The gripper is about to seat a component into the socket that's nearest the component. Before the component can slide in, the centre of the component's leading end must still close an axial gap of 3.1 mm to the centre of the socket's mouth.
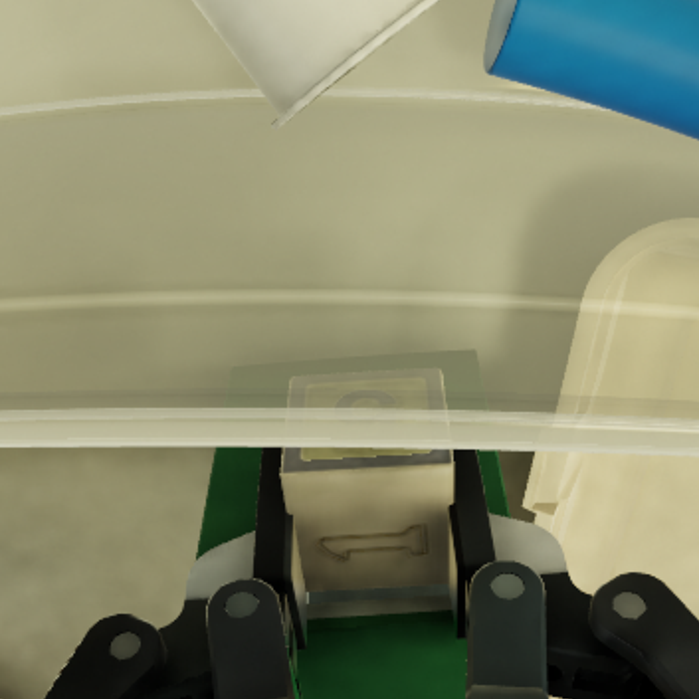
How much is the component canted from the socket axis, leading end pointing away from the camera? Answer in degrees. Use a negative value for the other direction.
1
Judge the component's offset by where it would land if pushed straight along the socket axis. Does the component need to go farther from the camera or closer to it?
Farther from the camera, by 1.7 mm.
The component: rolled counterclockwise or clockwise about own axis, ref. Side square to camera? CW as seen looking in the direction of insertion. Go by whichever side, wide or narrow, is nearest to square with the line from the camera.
Clockwise
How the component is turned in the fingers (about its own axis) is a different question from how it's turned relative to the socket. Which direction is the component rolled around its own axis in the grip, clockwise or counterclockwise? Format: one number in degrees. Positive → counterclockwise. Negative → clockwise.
-1
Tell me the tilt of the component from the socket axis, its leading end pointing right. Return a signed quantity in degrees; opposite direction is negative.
0
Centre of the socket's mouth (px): x=375, y=540
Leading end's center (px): x=376, y=535
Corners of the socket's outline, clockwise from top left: x=300, y=493, x=446, y=484, x=460, y=593, x=294, y=604
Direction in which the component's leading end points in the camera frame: [0.04, 0.71, 0.70]
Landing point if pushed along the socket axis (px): x=377, y=546
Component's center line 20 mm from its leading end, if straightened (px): x=368, y=458
